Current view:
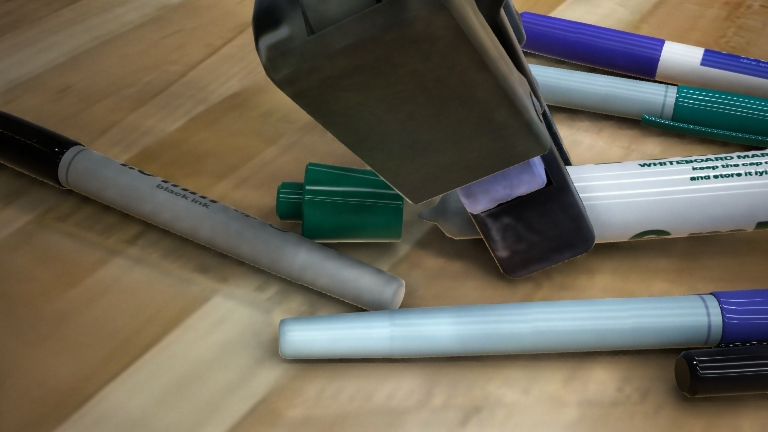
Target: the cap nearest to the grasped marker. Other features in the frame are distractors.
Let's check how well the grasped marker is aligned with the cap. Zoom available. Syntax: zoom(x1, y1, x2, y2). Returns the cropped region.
zoom(370, 160, 510, 300)
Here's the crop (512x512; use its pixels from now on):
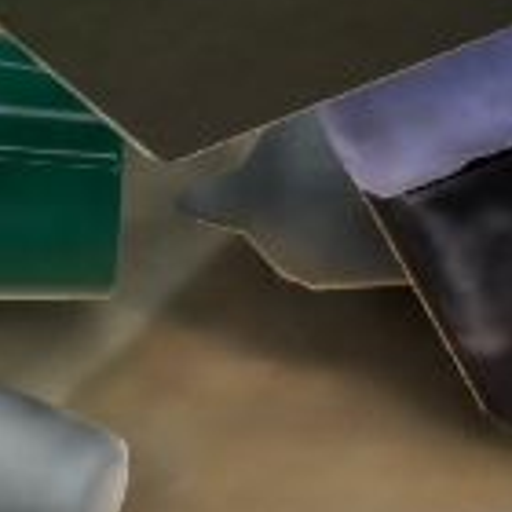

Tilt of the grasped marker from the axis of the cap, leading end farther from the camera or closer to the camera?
Farther

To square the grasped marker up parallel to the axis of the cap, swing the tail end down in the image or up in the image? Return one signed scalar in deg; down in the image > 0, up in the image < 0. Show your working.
Leading end at x=176, y=204
10 mm back along its center line: x=336, y=192
If it were straight, that would be at x=336, y=212
The difference has a component of 19.8 px up in the image
At about 16.02 px/mm, that's 19.8 / 16.02 = 1.2 mm
Its tail end leans asin(1.2 / 10) = 7° that way, so its leading end points down in the image
Answer: 7
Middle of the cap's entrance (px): x=119, y=173
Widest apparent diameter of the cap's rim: 226 px
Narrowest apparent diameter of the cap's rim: 4 px
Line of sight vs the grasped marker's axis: 87°
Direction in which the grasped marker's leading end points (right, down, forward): [-0.99, 0.08, 0.08]
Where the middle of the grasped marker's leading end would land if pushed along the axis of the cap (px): x=117, y=201
